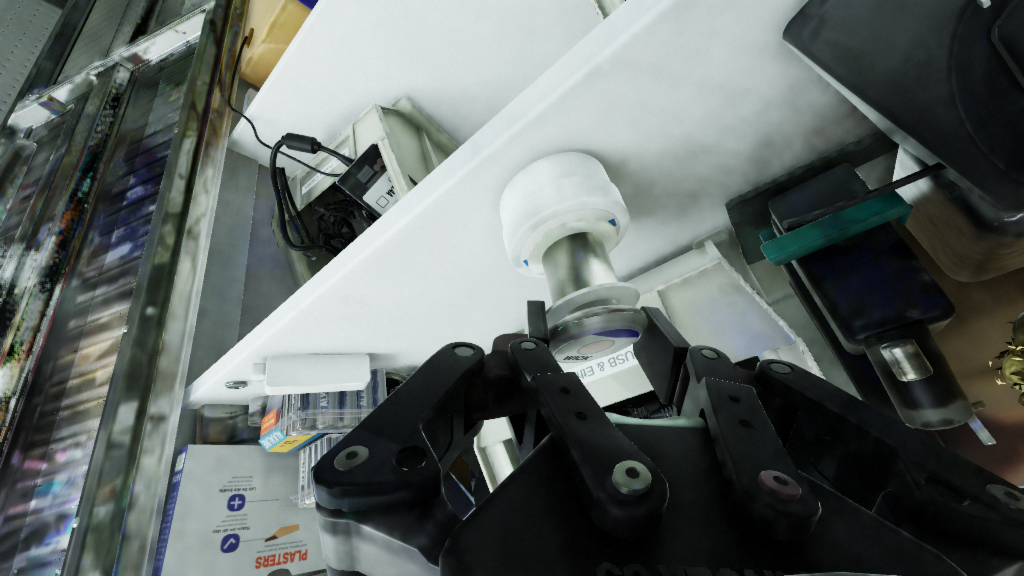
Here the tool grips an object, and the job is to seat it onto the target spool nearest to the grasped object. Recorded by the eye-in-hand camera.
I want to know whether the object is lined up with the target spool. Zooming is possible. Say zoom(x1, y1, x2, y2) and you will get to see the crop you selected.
zoom(460, 230, 700, 470)
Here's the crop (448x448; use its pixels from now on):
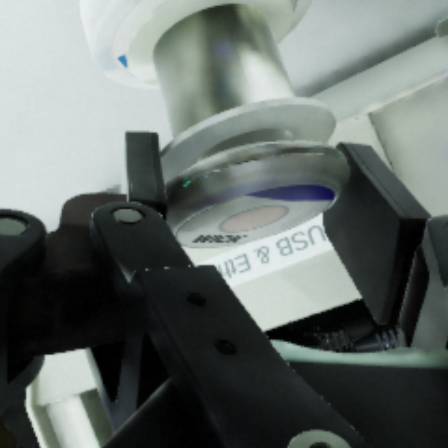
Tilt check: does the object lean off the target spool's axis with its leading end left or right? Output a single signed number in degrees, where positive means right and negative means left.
0
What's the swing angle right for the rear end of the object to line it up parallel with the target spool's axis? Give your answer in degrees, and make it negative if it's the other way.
0
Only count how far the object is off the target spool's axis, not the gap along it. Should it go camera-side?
No.
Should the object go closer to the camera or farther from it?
Farther
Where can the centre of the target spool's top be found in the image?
[245, 154]
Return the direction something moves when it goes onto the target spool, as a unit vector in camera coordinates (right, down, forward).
[-0.20, -0.87, 0.46]
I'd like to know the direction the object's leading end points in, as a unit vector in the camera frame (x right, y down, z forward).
[-0.20, -0.87, 0.46]
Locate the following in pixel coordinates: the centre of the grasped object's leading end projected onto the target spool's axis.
[252, 175]
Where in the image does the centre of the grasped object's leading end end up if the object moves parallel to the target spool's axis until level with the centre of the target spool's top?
[231, 148]
